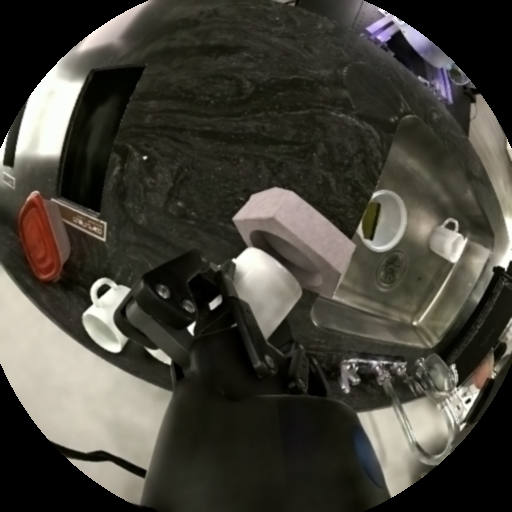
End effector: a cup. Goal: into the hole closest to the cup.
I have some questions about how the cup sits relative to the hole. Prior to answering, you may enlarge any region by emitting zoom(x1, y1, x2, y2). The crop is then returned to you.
zoom(200, 190, 340, 330)
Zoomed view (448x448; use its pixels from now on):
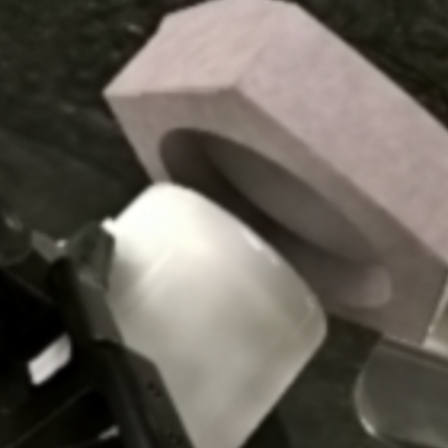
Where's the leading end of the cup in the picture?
[237, 261]
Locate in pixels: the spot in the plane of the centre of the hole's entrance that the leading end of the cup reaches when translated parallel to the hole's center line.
[248, 246]
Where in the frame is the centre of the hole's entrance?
[269, 225]
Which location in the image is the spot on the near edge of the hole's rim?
[302, 179]
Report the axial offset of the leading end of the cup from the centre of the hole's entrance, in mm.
5.6 mm
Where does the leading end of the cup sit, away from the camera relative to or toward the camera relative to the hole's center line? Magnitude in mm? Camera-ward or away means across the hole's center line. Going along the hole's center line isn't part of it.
Can't tell exactly from this view: somewhere between 22.0 mm away and 33.0 mm away. I'd look again from closer, or from another side.
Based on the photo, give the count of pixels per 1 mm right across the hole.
4.0
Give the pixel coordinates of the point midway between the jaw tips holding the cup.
[167, 332]
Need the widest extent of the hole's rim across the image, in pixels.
278 px
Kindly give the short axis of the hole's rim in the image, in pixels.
92 px
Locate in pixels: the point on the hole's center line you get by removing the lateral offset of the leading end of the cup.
[256, 242]
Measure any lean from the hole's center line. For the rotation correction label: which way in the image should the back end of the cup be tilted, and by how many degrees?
Right, 5°
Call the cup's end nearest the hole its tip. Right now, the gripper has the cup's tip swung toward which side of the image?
Right
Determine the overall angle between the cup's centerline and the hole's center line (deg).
5°
